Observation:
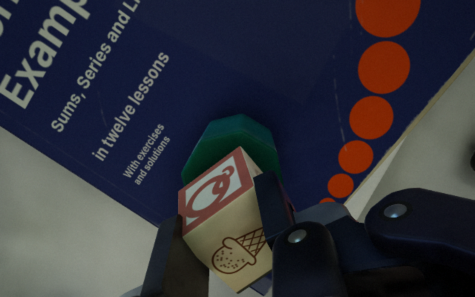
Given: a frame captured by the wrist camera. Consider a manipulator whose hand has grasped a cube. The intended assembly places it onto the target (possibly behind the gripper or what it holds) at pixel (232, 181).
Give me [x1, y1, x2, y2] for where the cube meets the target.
[110, 50, 330, 270]
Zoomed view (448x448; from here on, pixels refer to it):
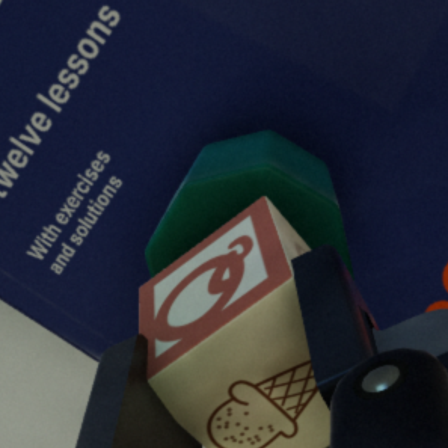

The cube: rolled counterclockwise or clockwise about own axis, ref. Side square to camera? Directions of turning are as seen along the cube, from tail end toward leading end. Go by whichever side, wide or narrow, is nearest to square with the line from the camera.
Counterclockwise

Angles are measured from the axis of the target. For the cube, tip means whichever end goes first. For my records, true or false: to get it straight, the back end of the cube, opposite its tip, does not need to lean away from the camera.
True

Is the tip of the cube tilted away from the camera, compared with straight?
No

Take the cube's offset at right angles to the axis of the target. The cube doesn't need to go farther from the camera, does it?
No, it doesn't.

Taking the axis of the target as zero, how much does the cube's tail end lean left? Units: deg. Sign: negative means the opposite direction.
-9.5

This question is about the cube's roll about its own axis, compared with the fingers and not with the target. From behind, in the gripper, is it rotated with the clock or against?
against

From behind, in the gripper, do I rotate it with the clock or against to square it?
with

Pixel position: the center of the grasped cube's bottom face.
(251, 296)

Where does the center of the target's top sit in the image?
(249, 268)

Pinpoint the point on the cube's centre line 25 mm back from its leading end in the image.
(271, 381)

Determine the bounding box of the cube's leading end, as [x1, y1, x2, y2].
[137, 193, 359, 388]

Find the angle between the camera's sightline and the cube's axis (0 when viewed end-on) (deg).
32.8°

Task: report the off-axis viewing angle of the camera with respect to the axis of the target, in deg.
19.6°

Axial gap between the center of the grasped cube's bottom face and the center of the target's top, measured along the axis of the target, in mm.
4.1 mm

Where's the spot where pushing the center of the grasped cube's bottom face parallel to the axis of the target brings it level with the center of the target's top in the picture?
(252, 288)

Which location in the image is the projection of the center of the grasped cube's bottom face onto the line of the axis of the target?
(248, 275)

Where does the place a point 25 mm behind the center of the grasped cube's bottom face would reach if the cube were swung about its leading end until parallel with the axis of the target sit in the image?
(247, 356)
